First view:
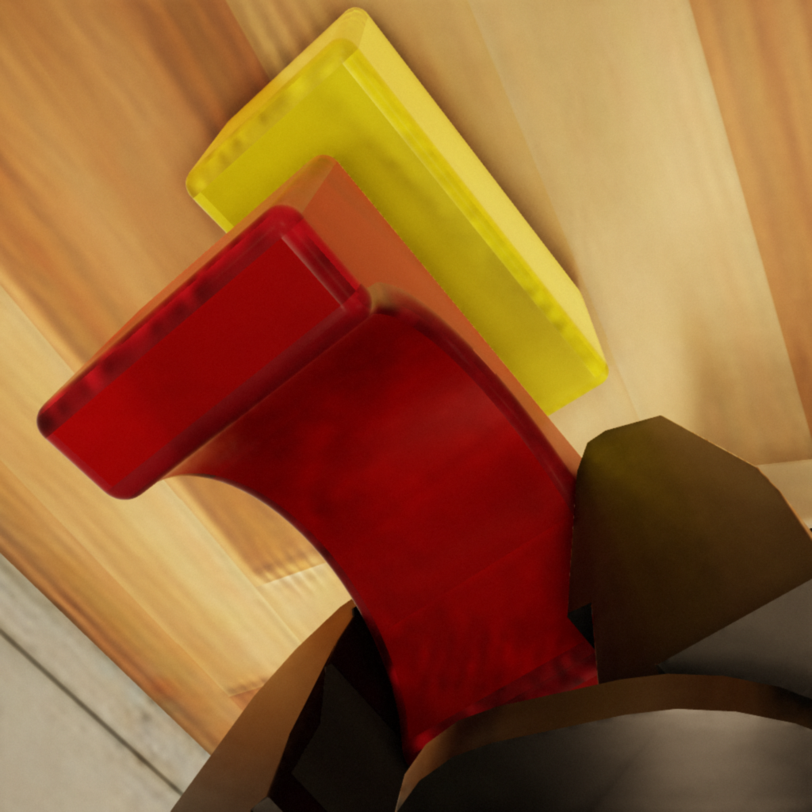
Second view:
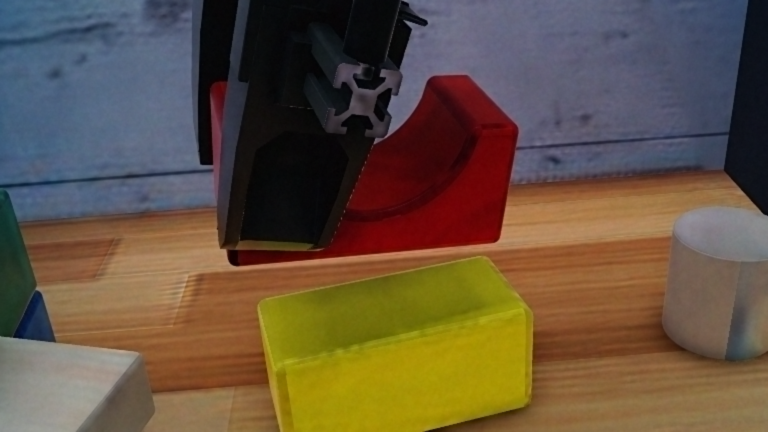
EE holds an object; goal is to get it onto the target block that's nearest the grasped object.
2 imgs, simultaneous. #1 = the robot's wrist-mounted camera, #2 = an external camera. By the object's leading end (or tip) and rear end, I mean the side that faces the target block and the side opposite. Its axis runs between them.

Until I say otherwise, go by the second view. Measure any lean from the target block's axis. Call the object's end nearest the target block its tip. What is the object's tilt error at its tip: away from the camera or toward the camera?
The tip is off by 4° away from the camera.

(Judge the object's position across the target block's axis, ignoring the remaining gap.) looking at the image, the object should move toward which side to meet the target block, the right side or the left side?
the right side

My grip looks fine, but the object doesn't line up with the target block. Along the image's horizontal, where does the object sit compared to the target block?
To the left of it.

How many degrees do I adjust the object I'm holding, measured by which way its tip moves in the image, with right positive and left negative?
8°

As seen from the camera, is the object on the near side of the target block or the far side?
far
